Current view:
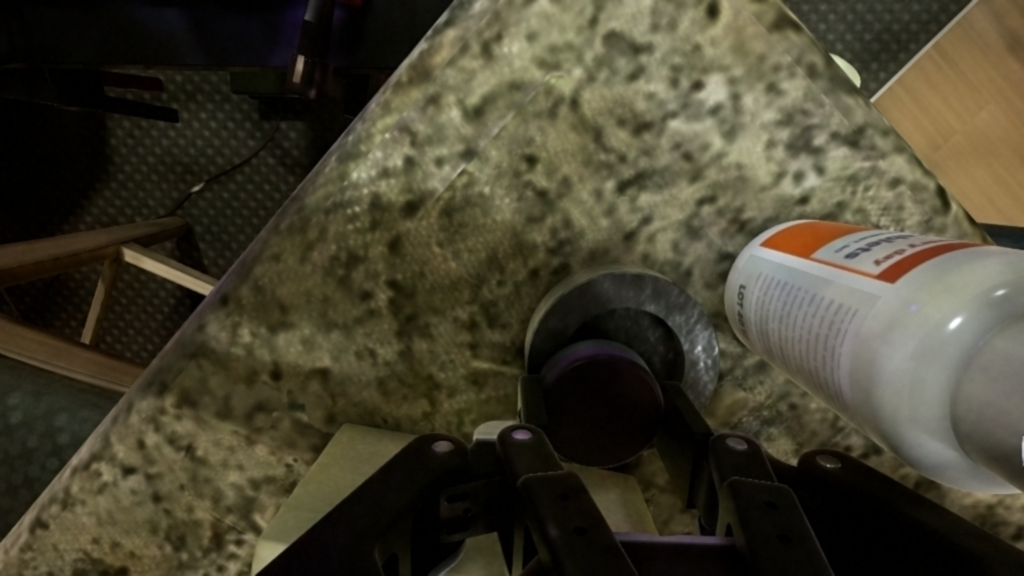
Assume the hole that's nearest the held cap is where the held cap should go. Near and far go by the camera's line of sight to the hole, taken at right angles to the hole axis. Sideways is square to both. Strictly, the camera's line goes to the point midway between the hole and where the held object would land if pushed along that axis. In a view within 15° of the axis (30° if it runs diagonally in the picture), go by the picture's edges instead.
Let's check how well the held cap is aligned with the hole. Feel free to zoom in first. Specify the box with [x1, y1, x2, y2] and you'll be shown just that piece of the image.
[430, 246, 760, 576]
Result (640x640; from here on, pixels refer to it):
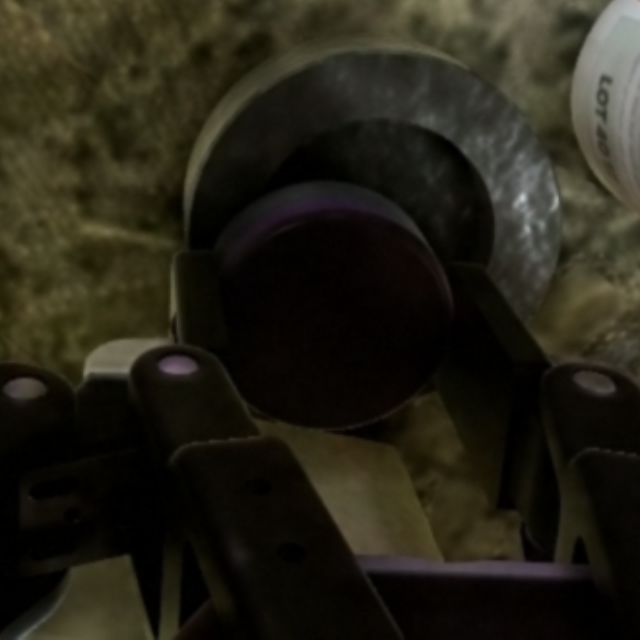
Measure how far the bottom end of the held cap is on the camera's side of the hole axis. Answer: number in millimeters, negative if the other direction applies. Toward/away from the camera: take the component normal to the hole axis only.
-4
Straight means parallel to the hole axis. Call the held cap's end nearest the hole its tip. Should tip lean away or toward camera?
away
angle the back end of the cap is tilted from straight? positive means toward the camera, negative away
-4°
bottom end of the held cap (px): [317, 287]
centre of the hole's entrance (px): [373, 235]
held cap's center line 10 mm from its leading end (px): [328, 315]
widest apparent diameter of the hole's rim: 243 px
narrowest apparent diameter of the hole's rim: 224 px
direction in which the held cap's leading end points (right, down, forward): [-0.02, -0.27, 0.96]
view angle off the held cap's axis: 29°
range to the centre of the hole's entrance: 17.7 cm
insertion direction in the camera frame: [0.01, -0.21, 0.98]
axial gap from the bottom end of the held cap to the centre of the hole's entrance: 1 mm
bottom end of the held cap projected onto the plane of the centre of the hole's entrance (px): [316, 283]
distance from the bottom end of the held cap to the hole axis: 13 mm
